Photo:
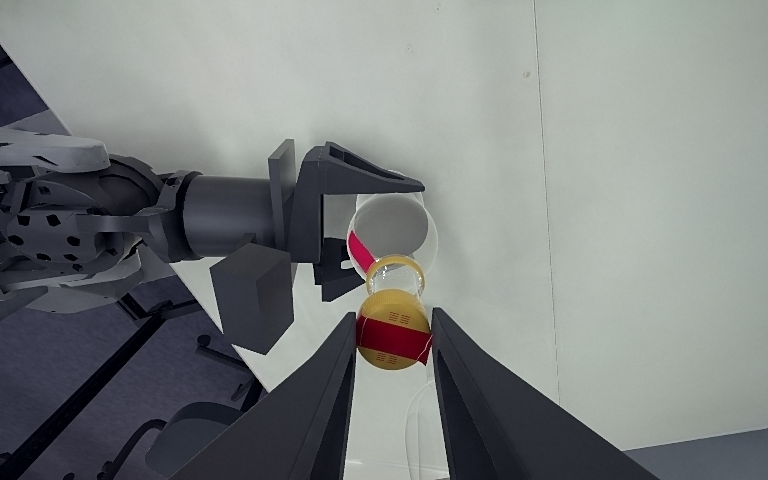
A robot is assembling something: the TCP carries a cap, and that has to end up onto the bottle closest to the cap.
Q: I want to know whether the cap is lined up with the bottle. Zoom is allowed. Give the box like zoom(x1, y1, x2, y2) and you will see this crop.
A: zoom(320, 230, 460, 370)
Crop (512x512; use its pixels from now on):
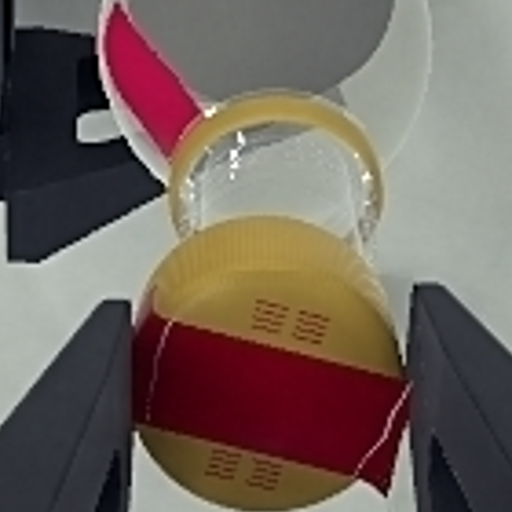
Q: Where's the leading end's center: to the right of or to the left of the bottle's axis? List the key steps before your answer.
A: Leading end at [263, 336], bottle at [280, 256]
Gap along the axis ≈ 19.8 mm
Pushed straight on, it lands at [259, 228]
Its miss has a component of 19.5 px to the left
Scale that way ≈ 7.52 px/mm
Offset = 19.5 / 7.52 = 2.6 mm
Final answer: left
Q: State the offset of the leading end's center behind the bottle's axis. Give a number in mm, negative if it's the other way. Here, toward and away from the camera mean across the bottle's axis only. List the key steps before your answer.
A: Leading end at [263, 336], bottle at [280, 256]
Gap along the axis ≈ 19.8 mm
Pushed straight on, it lands at [259, 228]
Its miss has a component of 29.2 px toward the viewer
Scale that way ≈ 5.97 px/mm
Offset = 29.2 / 5.97 = 4.9 mm
Final answer: -4.9
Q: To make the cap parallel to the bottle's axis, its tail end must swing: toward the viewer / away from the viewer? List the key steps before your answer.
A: If it were straight, the cap would be seen about 44° from end-on
It's seen about 28° from end-on
Its tail end leans 44 - 28 = 16° toward the viewer, so its leading end points away from the viewer
Final answer: away
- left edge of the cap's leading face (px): [134, 342]
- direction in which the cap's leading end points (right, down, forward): [0.00, -0.21, 0.98]
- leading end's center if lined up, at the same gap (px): [286, 366]
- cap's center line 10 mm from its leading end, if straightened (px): [265, 403]
